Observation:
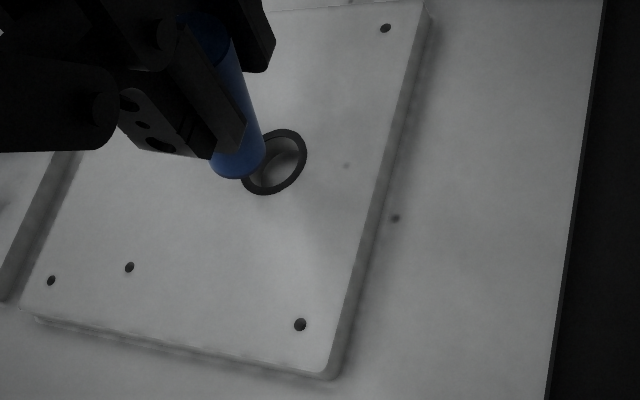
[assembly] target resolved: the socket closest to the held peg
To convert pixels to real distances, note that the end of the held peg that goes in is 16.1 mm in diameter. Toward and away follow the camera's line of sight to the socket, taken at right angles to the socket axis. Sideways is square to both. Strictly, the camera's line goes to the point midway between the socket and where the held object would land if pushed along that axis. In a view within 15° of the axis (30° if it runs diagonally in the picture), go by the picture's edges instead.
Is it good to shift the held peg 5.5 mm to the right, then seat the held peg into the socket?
No. Swing the held peg's rear end 12 deg to the left and 17 deg away from the viewer, pivoting on its leading end. Then make that move, and guide it straight in.
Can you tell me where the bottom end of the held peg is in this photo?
(237, 153)
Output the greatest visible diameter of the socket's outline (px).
59 px
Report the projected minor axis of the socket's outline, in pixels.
43 px
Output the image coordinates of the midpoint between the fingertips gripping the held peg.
(207, 78)
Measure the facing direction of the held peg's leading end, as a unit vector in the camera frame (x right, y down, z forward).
[0.07, 0.40, 0.92]
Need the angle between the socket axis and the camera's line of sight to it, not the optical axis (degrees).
42 deg
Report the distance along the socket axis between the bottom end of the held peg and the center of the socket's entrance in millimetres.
12.3 mm
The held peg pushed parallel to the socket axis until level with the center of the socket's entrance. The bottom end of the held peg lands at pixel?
(259, 174)
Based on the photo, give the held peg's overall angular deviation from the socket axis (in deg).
21 deg
